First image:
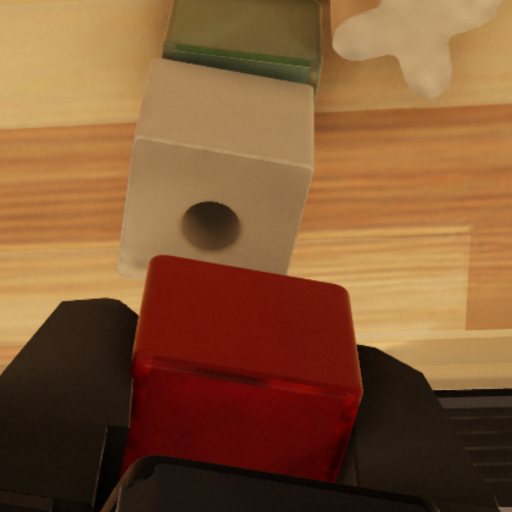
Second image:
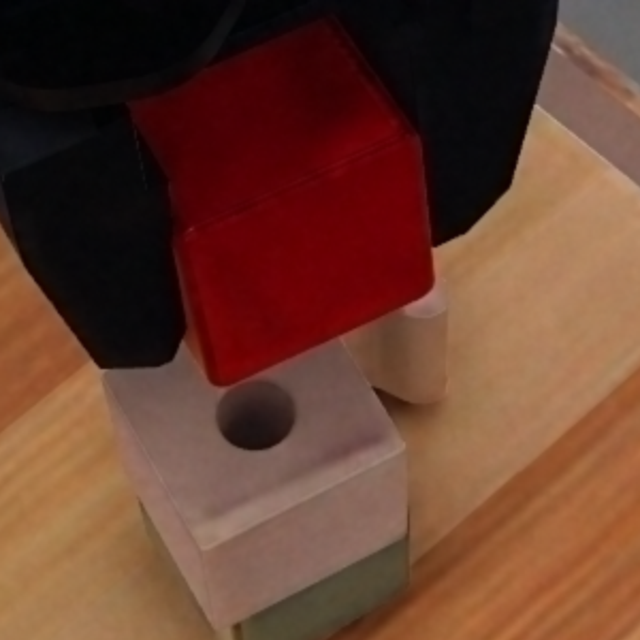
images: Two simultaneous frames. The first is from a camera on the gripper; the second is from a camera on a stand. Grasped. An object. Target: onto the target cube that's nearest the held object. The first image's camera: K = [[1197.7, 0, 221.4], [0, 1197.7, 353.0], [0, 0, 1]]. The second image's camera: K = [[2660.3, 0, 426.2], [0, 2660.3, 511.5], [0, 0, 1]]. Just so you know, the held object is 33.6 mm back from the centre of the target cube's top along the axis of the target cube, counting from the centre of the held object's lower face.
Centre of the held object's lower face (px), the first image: (231, 352)
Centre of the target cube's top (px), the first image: (210, 225)
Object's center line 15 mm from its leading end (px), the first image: (230, 409)
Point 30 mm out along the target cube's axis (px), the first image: (198, 335)
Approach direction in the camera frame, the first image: [0.05, -0.64, 0.76]
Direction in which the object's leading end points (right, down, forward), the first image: [0.02, -0.53, 0.85]
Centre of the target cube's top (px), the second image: (252, 408)
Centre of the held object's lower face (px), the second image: (271, 257)
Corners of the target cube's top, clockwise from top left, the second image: (95, 371), (302, 271), (411, 445), (199, 552)
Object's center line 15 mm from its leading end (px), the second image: (256, 175)
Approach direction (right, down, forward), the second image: [0.00, 0.42, 0.91]
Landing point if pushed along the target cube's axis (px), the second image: (285, 388)
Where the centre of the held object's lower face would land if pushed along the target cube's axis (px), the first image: (240, 227)
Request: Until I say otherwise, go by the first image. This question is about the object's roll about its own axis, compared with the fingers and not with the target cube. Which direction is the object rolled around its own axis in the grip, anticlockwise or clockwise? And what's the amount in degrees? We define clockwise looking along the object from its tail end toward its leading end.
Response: 0 degrees
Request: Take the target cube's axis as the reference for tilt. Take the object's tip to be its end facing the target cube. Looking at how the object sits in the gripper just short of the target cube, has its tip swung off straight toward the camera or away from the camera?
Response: Its tip has swung 8° away from the camera.
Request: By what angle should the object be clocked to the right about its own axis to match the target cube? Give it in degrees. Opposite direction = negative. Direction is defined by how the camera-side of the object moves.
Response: -1
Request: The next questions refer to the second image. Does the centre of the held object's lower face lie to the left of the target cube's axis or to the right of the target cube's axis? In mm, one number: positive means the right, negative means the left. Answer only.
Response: 4.6
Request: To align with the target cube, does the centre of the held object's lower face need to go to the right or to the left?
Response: Left
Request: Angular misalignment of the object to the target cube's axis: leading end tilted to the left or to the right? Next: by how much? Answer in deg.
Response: 2 degrees right
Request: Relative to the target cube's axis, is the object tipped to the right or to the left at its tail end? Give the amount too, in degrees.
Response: 2 degrees left
